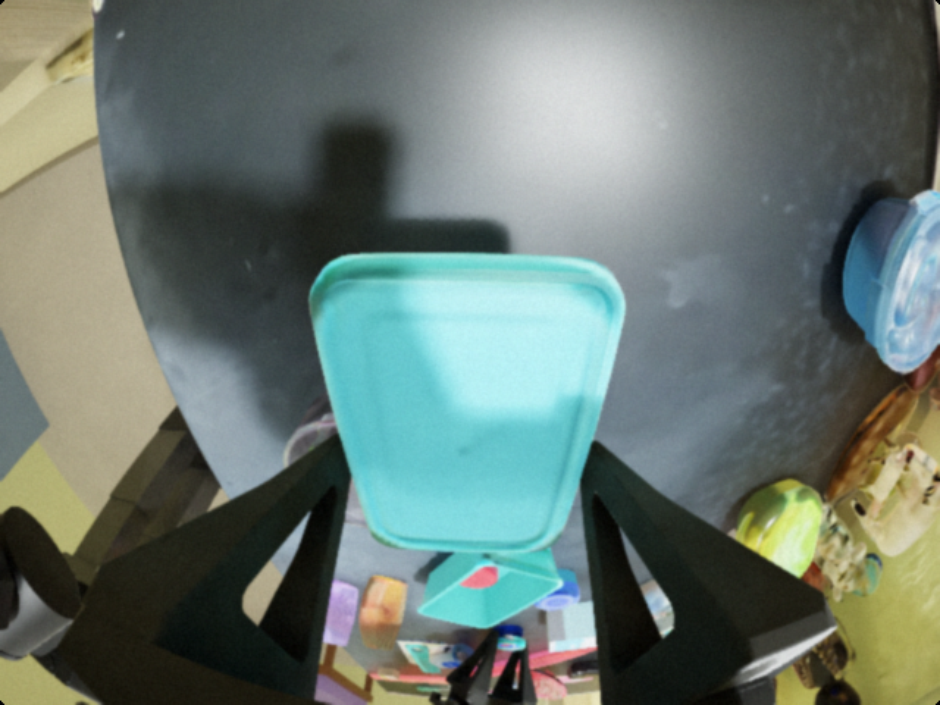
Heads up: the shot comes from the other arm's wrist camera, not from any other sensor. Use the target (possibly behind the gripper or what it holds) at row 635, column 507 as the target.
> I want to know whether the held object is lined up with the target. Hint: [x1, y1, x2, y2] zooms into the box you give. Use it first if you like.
[420, 550, 570, 700]
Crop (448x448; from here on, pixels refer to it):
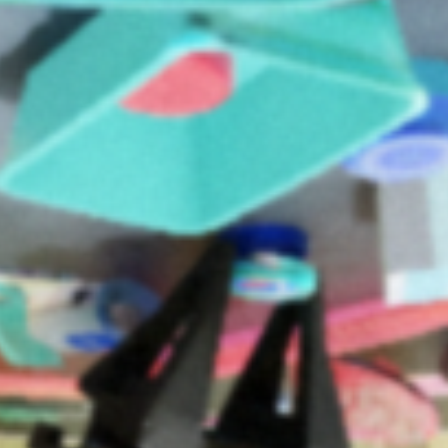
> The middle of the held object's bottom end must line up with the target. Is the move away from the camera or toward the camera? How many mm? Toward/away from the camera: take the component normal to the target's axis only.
Unclear from this view: somewhere between 15.0 mm toward and 8.0 mm away. I'd look again from closer, or from another side.
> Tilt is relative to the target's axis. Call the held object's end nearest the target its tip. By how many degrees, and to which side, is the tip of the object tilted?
8° to the right
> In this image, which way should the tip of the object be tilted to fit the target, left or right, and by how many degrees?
Left, 8 degrees
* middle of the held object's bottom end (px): (267, 271)
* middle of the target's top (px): (262, 255)
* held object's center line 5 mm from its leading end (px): (265, 283)
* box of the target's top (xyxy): [214, 241, 310, 269]
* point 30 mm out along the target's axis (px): (264, 327)
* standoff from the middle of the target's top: 7.1 mm
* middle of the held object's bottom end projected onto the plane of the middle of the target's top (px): (266, 255)
